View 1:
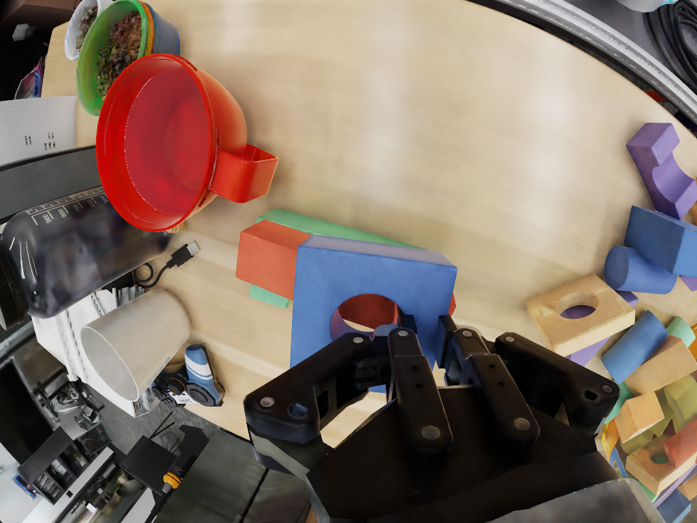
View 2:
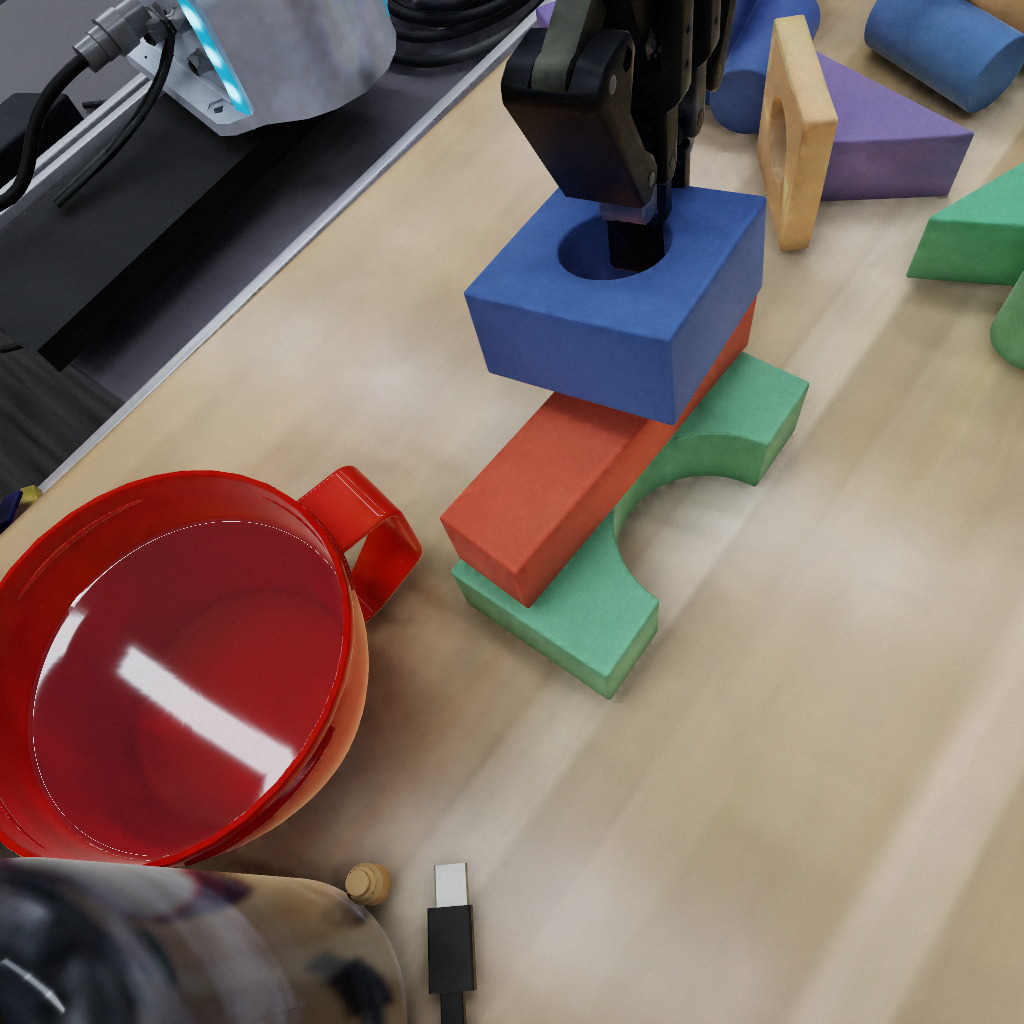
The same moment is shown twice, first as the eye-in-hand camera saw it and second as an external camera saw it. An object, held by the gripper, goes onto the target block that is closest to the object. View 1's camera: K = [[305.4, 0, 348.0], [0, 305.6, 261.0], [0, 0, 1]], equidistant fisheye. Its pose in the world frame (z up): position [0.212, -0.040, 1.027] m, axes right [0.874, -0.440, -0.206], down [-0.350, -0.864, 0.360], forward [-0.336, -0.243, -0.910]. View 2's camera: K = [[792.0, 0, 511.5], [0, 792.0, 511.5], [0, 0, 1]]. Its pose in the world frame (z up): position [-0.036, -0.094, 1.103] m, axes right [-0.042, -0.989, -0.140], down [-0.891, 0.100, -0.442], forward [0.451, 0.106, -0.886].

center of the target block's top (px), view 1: (337, 293)
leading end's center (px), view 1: (368, 303)
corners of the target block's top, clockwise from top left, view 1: (239, 231), (457, 306), (434, 350), (234, 279)
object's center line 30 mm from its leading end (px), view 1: (368, 325)
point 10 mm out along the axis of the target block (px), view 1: (333, 300)
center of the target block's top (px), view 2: (607, 395)
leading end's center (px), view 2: (624, 330)
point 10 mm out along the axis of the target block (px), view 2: (606, 379)
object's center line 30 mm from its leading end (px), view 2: (617, 261)
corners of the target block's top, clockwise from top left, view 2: (681, 245), (762, 284), (518, 574), (437, 516)
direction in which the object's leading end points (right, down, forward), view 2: [0.20, 0.60, 0.77]
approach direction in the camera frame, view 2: [0.14, 0.44, 0.89]
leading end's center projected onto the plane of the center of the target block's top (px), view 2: (625, 349)
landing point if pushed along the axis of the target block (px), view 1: (371, 294)

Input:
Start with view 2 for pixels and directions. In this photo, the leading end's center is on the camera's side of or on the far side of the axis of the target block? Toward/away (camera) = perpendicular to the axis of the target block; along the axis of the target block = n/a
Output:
far side

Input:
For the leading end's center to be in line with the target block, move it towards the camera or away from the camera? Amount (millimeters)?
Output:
towards, 21 mm

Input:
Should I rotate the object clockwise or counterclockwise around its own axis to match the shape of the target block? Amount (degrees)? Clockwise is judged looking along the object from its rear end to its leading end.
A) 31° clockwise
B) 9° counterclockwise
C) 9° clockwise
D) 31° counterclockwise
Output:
C

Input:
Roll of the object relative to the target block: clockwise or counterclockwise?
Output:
counterclockwise

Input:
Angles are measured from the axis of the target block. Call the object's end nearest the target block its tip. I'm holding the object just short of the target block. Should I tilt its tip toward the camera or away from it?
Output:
Away from the camera.

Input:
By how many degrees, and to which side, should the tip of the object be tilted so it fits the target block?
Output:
4° to the left

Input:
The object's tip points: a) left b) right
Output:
b
